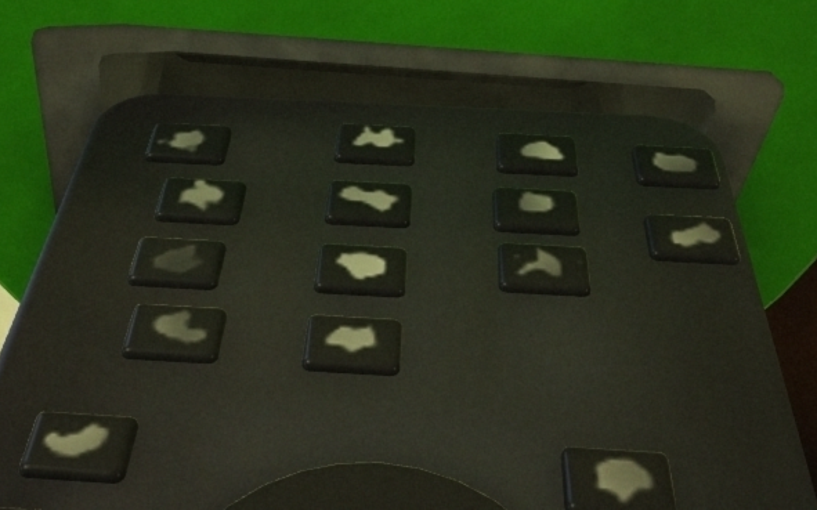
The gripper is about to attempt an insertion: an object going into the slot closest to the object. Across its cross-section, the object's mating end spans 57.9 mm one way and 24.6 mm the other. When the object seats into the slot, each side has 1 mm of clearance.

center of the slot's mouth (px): x=399, y=171
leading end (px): x=401, y=186
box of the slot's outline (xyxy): [96, 45, 723, 275]
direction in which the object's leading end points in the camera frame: [0.07, -0.66, 0.74]
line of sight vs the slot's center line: 42 degrees
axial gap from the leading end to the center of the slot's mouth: 2.5 mm
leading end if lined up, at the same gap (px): x=399, y=188
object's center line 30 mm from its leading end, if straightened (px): x=411, y=440
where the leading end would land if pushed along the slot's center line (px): x=401, y=169
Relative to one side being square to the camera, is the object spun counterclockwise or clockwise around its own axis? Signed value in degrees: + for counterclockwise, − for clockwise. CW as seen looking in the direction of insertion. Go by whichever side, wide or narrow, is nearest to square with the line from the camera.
1
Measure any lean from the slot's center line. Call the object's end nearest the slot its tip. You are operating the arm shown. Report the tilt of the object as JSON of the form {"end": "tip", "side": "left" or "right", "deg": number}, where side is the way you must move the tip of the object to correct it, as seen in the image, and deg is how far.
{"end": "tip", "side": "left", "deg": 4}
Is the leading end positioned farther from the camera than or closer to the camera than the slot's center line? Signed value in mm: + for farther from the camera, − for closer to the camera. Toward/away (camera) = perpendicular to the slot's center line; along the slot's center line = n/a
-0.2
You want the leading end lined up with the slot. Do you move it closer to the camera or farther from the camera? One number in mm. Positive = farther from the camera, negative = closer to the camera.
0.2
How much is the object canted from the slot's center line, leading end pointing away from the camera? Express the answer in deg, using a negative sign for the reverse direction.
1
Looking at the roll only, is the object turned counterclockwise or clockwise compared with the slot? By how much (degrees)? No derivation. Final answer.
counterclockwise, 5 degrees
